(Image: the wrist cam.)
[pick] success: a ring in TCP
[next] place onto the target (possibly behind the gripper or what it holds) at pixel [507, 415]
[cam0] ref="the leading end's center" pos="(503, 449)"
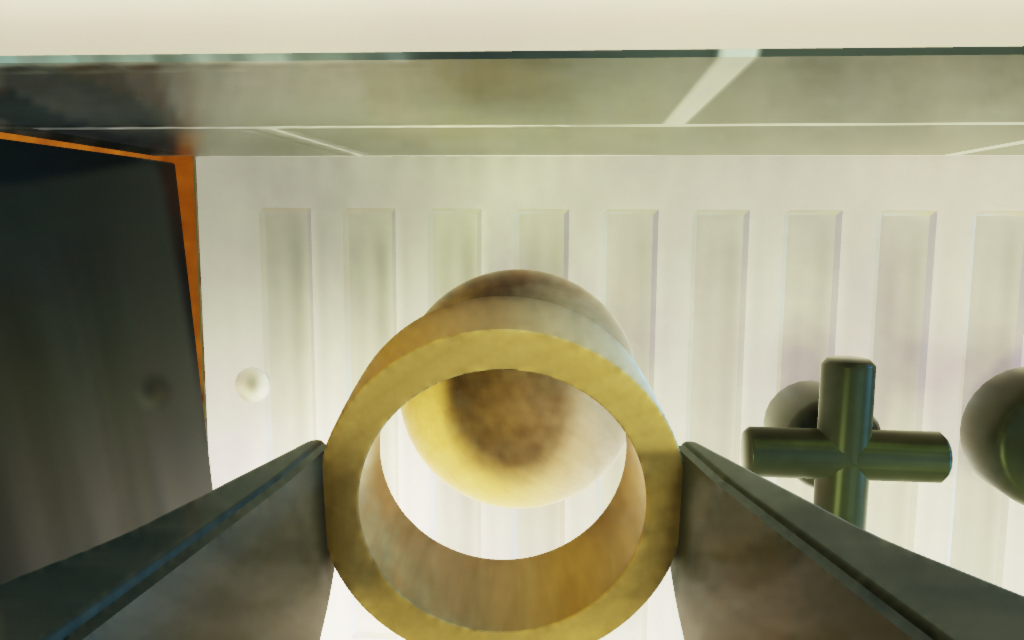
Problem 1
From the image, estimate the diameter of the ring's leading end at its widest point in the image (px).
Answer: 317 px
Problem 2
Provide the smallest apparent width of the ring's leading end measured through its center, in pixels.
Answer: 292 px
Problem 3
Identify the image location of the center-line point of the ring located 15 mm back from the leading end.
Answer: (502, 505)
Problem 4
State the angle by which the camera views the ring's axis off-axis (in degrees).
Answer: 24.0°
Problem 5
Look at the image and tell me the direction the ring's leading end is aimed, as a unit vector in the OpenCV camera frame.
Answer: [-0.01, -0.25, 0.97]
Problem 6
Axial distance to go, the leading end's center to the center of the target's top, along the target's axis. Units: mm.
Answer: Can't tell exactly when looking along the axis: roughly 12 to 25 mm. A look from the side would help.
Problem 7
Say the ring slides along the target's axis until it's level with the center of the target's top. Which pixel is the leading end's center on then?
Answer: (512, 422)
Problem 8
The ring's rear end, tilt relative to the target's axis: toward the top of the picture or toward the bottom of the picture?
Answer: Down
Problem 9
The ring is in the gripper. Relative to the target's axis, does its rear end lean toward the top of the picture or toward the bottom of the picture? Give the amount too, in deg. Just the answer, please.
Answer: Down, 7.7°
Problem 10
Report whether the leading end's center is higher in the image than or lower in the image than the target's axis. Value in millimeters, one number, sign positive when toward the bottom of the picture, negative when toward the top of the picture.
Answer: 1
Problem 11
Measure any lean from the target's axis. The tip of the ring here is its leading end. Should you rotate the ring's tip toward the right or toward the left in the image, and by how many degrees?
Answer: Toward the right, 5.1°
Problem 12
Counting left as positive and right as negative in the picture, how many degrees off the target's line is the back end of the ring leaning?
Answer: -5.1°
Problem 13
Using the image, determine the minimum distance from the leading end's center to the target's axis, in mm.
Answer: 1 mm
